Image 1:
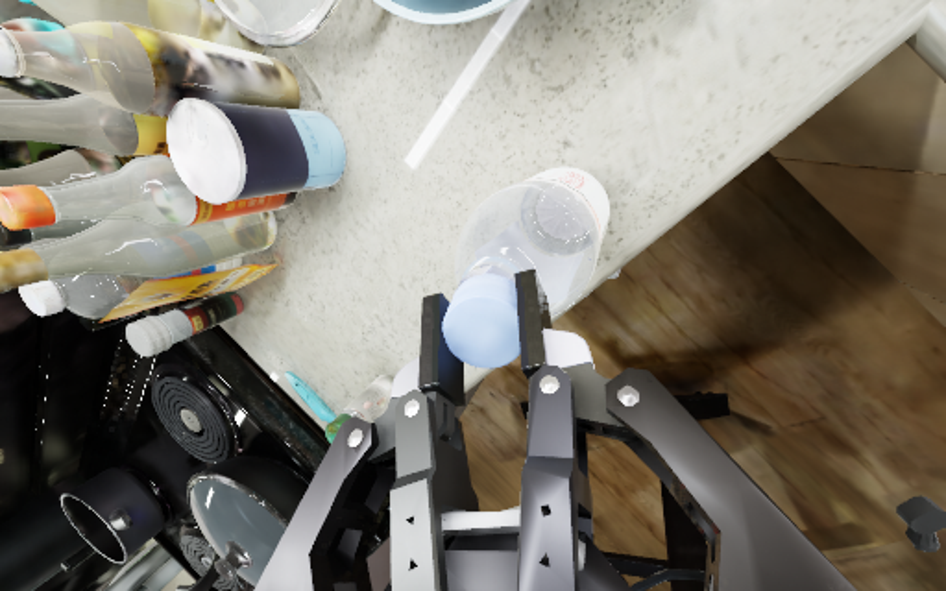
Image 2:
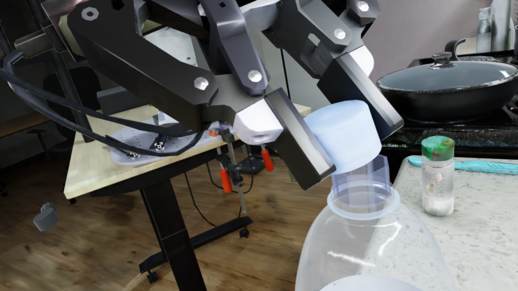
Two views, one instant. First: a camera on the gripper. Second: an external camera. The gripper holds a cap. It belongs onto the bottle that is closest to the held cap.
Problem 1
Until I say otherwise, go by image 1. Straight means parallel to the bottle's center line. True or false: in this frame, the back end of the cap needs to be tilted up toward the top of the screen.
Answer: True
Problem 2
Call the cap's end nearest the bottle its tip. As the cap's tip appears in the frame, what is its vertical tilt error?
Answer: Tip tilted up
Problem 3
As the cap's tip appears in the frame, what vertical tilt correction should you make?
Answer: Tip tilted down
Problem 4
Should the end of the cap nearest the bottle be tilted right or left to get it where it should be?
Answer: right
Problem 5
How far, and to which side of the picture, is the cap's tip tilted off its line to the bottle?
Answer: 12° to the left
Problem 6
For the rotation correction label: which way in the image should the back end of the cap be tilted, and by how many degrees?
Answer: Left, 12°
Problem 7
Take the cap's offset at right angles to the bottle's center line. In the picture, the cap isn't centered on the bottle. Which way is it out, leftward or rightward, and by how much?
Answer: Rightward, 6.1 mm
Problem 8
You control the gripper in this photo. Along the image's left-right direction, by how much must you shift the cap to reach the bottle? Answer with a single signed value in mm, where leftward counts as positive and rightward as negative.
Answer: +6.1 mm
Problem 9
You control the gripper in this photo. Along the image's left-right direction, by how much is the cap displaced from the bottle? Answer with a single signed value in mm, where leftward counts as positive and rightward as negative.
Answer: -6.1 mm
